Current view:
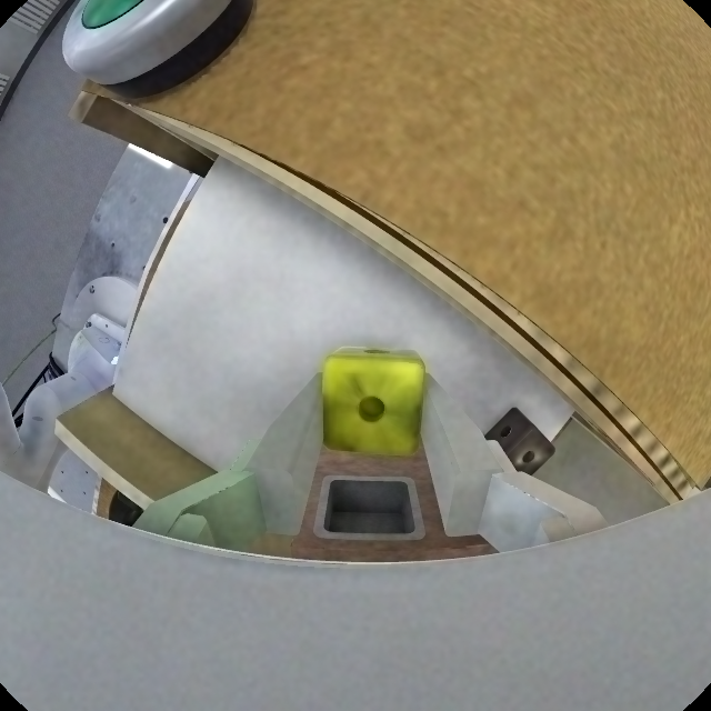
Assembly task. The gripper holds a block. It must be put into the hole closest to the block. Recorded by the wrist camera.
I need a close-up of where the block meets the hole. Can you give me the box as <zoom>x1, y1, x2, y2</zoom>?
<zoom>230, 340, 520, 630</zoom>
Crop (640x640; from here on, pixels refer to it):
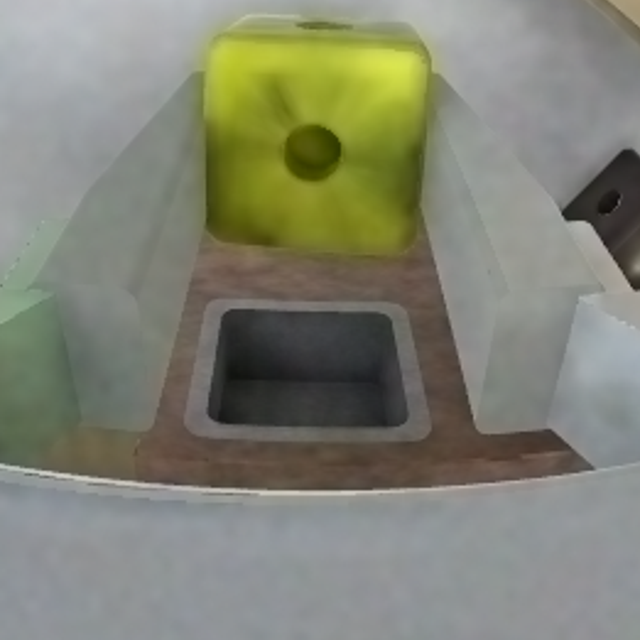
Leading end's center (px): (314, 217)
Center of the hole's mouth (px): (307, 363)
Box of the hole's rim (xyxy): [204, 307, 411, 427]
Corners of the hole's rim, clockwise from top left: (222, 307), (390, 312), (411, 427), (204, 422)
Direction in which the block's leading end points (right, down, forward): [-0.04, 0.99, 0.14]

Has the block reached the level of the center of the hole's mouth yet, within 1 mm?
No
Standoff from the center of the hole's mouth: 31.9 mm
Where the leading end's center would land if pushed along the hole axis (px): (306, 354)
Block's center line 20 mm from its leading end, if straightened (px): (319, 115)

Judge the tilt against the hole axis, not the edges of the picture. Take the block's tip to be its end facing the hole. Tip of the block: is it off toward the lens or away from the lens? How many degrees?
Toward the lens, 6°

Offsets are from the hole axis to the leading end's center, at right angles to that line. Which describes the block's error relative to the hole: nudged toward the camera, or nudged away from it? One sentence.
It's nudged away from the camera.

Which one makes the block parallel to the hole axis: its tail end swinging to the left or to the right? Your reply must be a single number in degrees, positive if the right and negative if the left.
0

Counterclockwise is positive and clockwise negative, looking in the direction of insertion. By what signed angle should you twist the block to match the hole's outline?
+5°

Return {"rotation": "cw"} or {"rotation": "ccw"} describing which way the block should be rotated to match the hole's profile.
{"rotation": "ccw"}

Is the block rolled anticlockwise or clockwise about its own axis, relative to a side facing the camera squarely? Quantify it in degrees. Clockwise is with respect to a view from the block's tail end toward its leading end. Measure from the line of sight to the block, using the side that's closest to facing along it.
3 degrees clockwise

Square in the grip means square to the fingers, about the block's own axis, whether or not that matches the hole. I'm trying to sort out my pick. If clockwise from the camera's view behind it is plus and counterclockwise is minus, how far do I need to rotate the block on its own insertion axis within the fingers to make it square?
-4°

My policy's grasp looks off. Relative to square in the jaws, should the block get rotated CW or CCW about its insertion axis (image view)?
CCW
